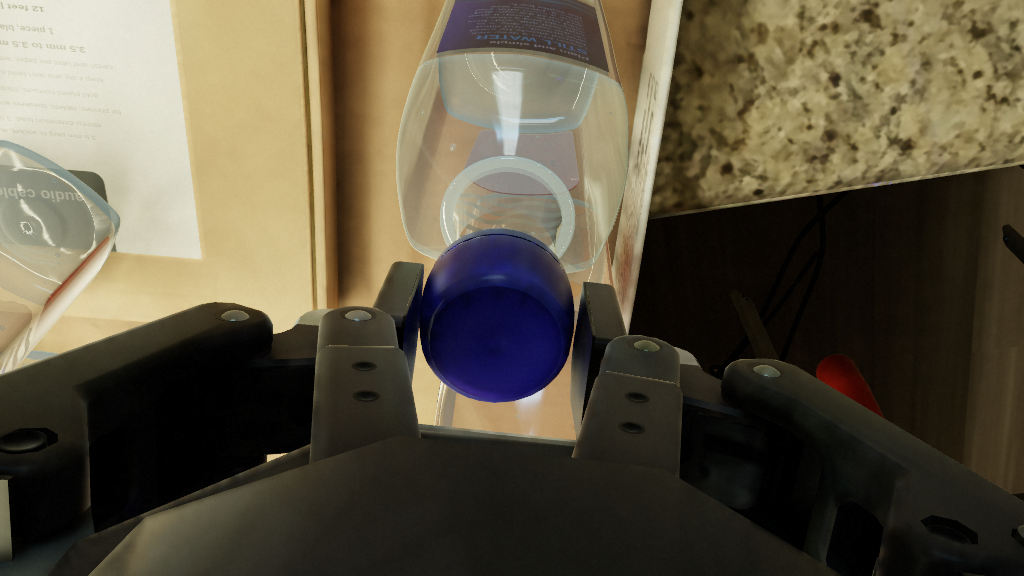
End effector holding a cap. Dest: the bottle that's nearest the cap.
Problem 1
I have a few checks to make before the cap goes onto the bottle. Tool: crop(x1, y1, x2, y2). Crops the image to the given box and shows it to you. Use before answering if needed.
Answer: crop(420, 190, 630, 400)
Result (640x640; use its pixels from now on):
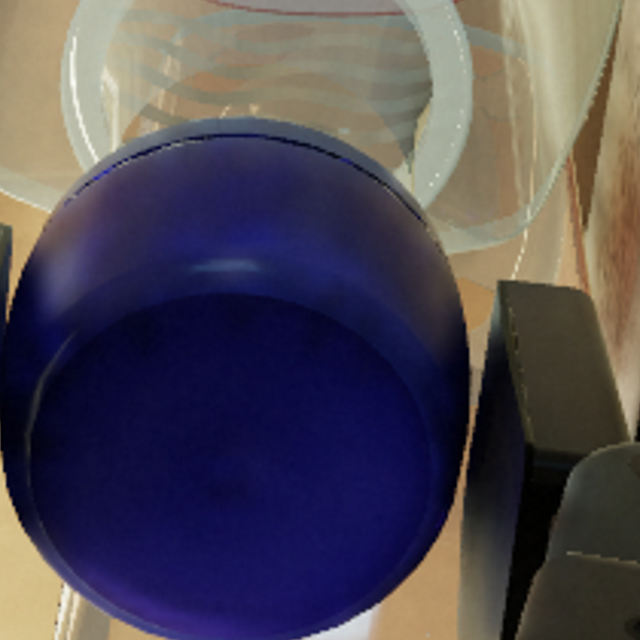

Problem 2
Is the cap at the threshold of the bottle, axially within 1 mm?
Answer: No

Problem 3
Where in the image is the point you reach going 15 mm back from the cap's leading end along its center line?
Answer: (233,414)

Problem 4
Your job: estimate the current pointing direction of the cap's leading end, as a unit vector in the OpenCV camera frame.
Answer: [0.02, -0.46, 0.89]

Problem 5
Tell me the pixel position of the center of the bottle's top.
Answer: (259,202)

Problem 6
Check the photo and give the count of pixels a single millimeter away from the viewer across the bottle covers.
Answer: 11.8

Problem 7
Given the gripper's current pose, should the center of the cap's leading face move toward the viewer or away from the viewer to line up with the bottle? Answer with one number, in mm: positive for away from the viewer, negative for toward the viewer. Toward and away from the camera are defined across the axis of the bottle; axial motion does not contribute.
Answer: -1

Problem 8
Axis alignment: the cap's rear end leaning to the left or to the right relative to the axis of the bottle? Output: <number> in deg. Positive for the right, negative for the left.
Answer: 0

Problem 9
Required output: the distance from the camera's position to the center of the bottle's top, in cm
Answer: 20.3 cm

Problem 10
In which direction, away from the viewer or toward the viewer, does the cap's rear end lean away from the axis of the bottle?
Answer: Toward

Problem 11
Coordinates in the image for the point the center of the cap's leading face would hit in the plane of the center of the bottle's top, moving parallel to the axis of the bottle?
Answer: (248,207)

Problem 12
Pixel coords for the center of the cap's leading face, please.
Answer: (240,307)

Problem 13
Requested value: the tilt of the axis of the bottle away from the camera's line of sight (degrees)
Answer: 28
